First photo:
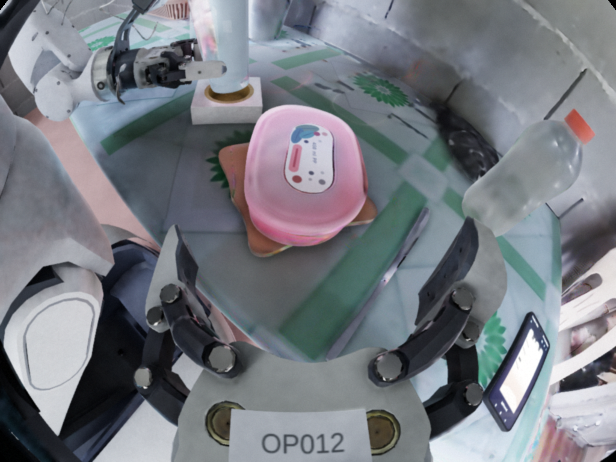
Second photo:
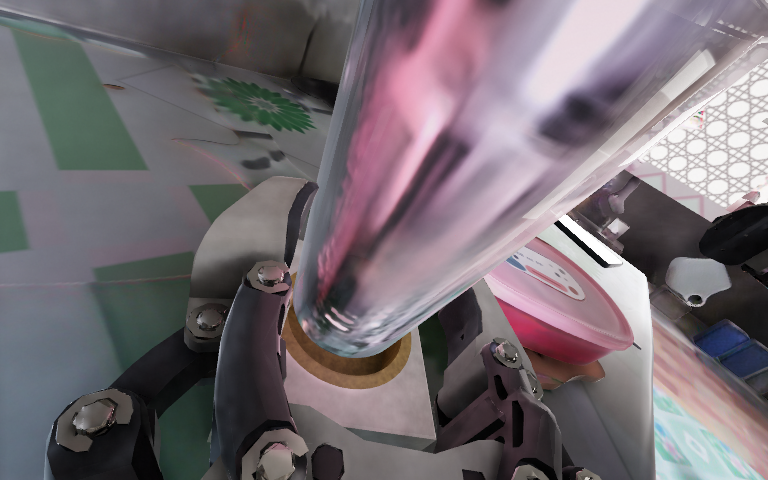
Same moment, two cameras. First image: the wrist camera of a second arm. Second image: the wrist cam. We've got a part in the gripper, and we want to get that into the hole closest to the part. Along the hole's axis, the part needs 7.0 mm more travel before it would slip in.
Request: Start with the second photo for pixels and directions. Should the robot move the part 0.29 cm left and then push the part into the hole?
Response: No. That move goes the wrong way. Swing the part's upper end 10 deg away from the camera, pivoting on its bottom. Move the part 0.29 cm right. Then slide it straight in.
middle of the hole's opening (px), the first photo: (229, 90)
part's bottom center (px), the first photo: (230, 85)
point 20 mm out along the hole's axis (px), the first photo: (229, 78)
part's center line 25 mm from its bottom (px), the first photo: (227, 69)
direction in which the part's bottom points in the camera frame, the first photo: [-0.03, 0.52, 0.85]
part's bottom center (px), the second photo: (349, 304)
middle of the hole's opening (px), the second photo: (348, 316)
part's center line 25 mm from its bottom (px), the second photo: (368, 274)
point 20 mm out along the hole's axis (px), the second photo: (365, 290)
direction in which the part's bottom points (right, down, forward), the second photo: [-0.39, 0.62, 0.68]
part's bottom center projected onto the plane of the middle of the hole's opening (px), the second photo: (343, 312)
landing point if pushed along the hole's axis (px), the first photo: (230, 89)
